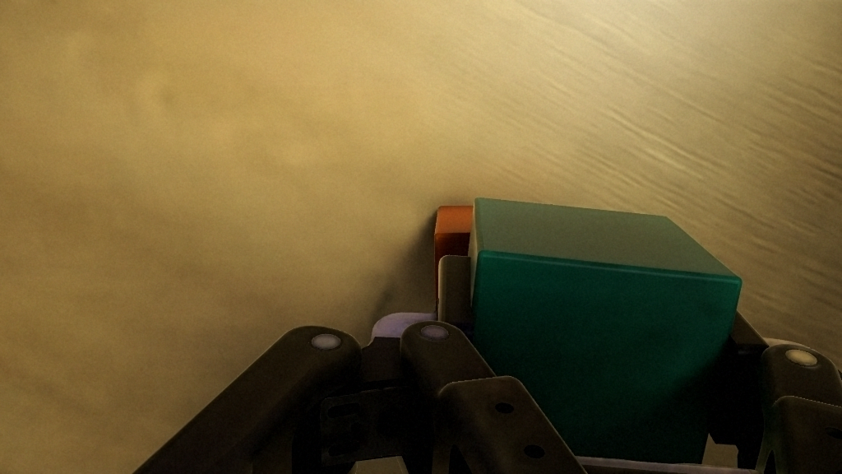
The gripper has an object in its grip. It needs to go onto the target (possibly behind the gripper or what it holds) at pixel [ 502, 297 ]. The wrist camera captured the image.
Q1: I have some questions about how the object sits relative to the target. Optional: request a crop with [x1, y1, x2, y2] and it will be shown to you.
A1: [380, 74, 780, 474]
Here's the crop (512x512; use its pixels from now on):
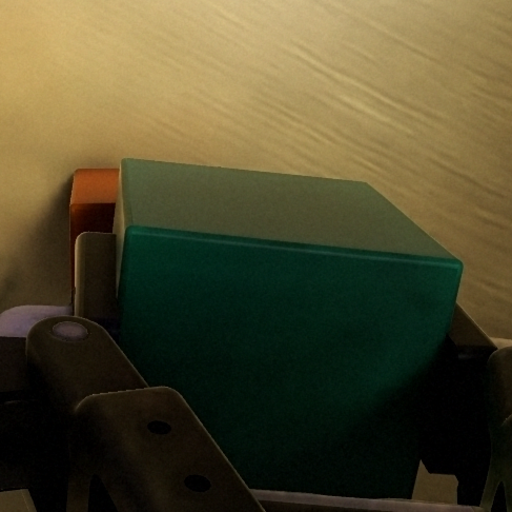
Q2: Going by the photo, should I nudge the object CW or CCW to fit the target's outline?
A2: Nudge it 7° CCW.
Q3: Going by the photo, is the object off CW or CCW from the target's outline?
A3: It's off 7° CW.
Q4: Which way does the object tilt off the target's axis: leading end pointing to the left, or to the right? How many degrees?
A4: 0°
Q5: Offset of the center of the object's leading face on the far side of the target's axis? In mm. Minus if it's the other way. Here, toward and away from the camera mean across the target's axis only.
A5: -1.1
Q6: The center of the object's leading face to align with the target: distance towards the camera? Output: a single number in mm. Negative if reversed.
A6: -1.1
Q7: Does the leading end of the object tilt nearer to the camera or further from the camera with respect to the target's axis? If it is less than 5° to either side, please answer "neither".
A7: neither
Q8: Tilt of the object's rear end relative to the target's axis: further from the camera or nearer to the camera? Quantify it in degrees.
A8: further, 1°
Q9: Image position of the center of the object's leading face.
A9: [226, 286]
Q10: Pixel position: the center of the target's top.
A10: [156, 286]
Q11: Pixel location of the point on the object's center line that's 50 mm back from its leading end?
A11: [271, 397]
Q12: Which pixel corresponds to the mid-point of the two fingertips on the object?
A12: [239, 286]
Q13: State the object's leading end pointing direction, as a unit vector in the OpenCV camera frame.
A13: [0.05, -0.26, 0.97]
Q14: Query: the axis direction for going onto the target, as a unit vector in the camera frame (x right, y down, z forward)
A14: [0.06, -0.24, 0.97]
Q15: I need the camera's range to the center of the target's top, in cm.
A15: 20.2 cm
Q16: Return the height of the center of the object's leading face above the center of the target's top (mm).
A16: 14.4 mm
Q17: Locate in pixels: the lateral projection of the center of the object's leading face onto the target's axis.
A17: [159, 308]
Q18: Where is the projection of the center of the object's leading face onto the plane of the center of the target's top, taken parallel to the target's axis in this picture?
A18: [218, 265]
